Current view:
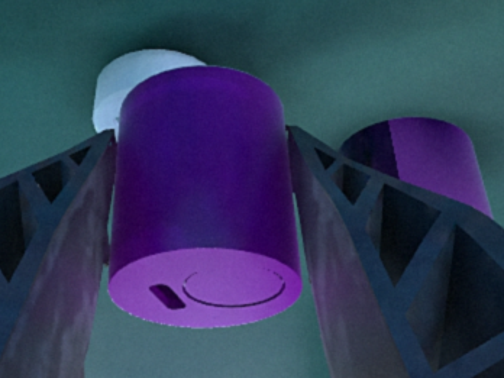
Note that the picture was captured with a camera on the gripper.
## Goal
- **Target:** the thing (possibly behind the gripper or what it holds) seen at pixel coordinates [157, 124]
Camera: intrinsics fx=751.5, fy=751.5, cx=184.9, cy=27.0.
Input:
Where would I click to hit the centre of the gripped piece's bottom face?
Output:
(201, 116)

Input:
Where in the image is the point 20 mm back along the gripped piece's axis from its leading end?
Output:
(203, 226)

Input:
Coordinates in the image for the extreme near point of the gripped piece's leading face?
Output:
(205, 64)

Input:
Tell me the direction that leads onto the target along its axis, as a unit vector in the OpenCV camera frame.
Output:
[0.02, -0.74, 0.68]

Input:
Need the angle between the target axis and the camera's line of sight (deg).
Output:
55.0

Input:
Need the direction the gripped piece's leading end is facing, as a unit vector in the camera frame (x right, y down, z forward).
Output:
[0.00, -0.74, 0.67]

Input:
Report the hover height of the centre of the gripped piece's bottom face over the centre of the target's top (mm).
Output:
3

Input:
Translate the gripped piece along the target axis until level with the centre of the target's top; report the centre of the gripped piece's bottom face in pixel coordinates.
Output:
(201, 101)

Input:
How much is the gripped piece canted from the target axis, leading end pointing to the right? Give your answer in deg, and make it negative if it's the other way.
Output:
-1.5

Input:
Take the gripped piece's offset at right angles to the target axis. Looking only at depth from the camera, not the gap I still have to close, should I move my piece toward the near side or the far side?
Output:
Toward the far side.

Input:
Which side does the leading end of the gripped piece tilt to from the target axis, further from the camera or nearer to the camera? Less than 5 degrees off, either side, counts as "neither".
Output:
neither

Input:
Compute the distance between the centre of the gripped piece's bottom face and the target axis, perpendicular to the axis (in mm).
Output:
10
